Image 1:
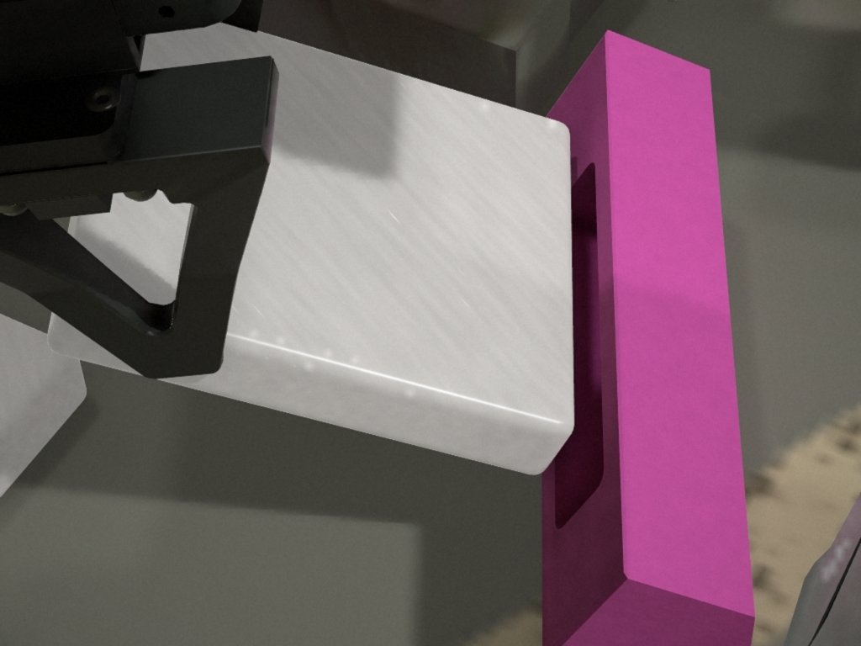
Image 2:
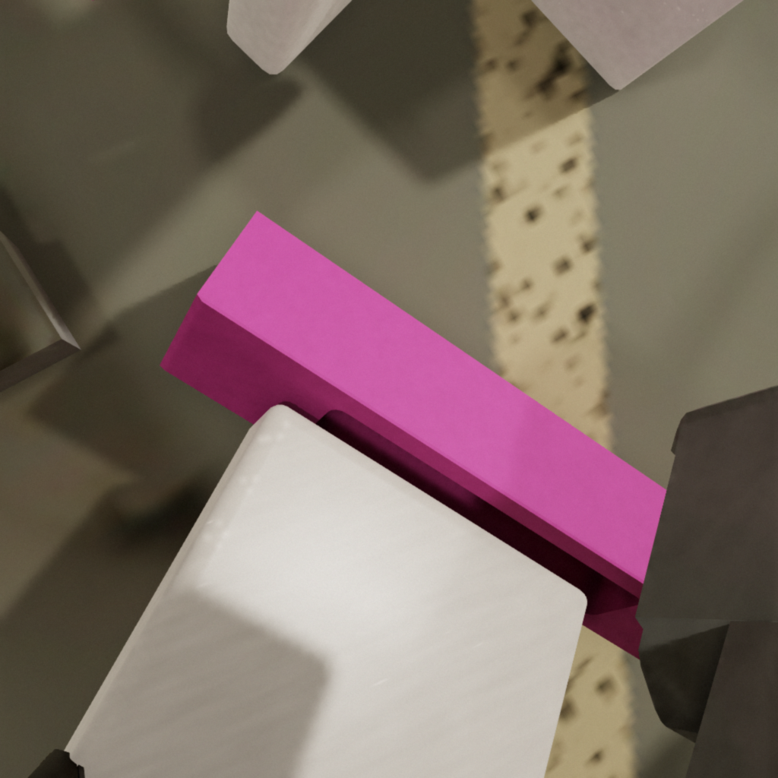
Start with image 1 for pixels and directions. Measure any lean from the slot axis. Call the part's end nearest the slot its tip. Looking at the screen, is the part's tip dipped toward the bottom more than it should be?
No
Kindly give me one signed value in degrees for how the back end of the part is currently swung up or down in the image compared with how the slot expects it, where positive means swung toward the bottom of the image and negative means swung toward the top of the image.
+3°
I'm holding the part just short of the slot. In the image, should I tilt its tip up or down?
Down
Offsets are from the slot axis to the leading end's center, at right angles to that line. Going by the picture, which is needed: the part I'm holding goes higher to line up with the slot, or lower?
lower
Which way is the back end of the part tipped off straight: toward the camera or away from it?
The back end is tipped away from the camera.
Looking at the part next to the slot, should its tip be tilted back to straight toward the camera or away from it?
Its tip should be tilted back away from the camera.
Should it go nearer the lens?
Yes
